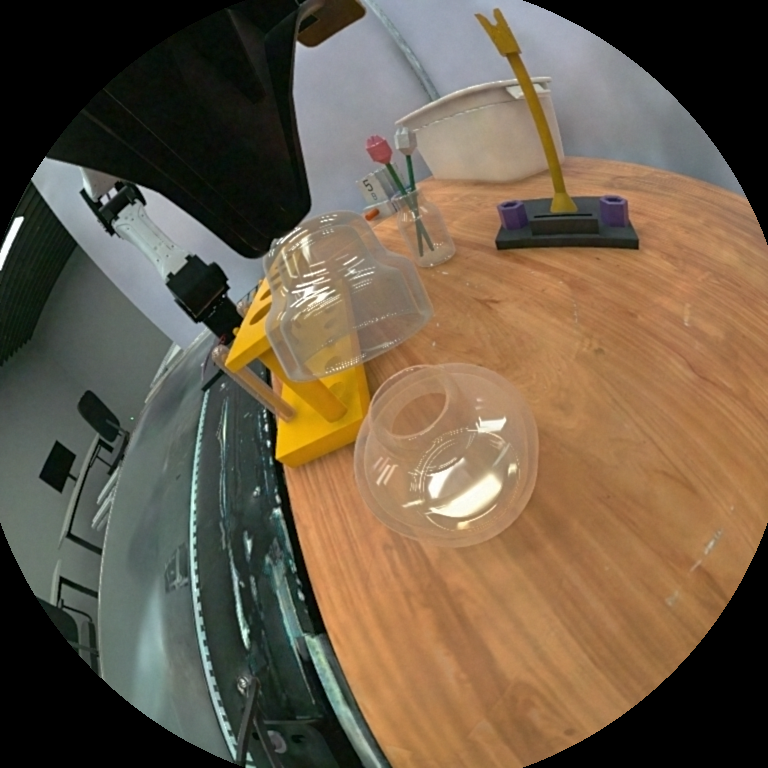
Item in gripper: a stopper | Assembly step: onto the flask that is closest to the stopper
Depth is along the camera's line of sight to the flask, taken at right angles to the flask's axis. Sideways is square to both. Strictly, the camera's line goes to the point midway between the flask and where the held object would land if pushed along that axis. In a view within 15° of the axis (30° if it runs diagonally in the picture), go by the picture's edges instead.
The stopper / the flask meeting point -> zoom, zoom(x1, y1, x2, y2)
zoom(240, 150, 630, 540)
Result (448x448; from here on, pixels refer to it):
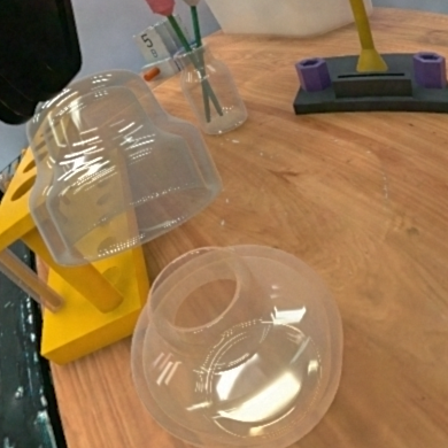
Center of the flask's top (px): (194, 287)
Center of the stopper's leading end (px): (137, 220)
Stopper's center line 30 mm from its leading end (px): (78, 92)
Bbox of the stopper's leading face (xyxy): [56, 183, 224, 268]
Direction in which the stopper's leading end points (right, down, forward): [0.39, 0.84, 0.37]
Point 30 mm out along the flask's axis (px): (135, 205)
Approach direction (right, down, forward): [0.46, 0.59, 0.66]
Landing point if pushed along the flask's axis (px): (188, 288)
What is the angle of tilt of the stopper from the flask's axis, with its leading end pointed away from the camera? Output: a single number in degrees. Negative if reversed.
-20
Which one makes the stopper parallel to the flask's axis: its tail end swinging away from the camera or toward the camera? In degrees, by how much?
Toward, 20 degrees
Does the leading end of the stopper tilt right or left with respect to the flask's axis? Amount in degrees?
Left, 11 degrees
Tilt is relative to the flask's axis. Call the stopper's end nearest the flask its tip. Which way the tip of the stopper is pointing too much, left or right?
It points too much to the left.
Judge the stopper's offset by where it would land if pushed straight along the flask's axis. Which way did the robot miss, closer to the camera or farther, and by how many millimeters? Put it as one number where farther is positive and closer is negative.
+1 mm
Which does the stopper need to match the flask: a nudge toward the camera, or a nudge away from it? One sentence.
It needs a nudge toward the camera.
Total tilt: 23 degrees
